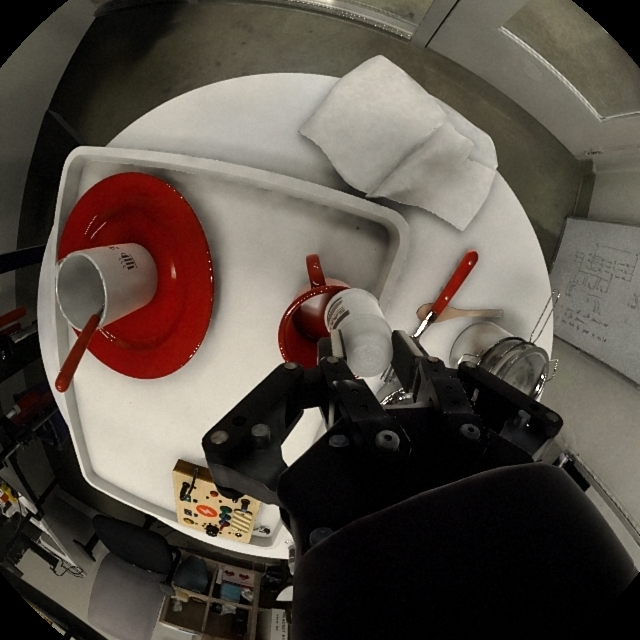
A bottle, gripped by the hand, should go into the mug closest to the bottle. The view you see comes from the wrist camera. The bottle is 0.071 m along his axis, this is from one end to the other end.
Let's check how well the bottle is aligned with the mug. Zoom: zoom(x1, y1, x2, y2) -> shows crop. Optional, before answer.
zoom(200, 180, 460, 440)
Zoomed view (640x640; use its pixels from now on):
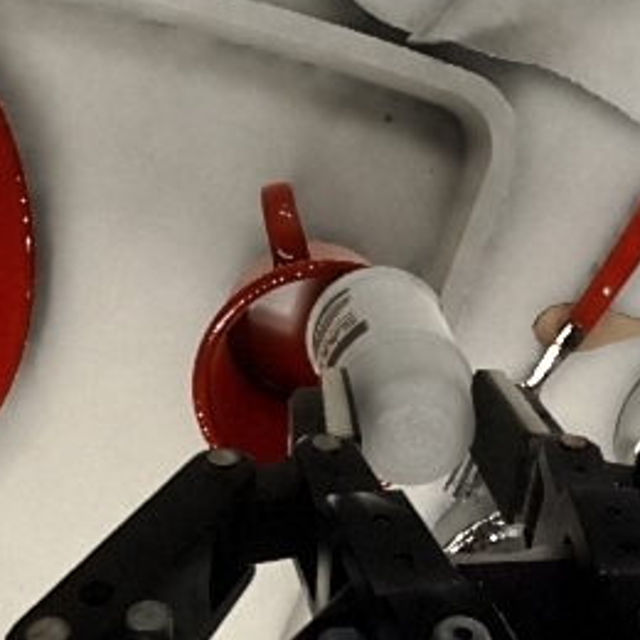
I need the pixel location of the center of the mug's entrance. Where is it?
(326, 393)
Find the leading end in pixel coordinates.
(377, 335)
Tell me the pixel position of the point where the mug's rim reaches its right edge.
(440, 361)
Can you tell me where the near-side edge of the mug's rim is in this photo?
(292, 282)
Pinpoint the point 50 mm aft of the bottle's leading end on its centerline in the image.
(403, 402)
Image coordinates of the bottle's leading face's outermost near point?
(359, 269)
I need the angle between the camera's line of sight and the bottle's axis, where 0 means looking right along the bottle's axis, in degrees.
22°
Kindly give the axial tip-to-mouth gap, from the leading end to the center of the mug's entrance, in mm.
8.8 mm
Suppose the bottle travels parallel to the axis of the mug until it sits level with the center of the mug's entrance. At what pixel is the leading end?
(373, 327)
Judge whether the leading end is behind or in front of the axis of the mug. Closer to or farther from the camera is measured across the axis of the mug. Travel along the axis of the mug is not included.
In front
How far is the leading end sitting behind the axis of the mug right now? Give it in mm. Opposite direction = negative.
-18.2
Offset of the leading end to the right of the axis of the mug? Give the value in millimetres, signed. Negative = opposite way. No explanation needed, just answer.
21.5
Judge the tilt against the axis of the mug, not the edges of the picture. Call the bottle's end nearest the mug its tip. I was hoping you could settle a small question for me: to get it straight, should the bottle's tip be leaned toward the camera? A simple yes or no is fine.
No
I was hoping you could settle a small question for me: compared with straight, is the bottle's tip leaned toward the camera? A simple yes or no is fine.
Yes
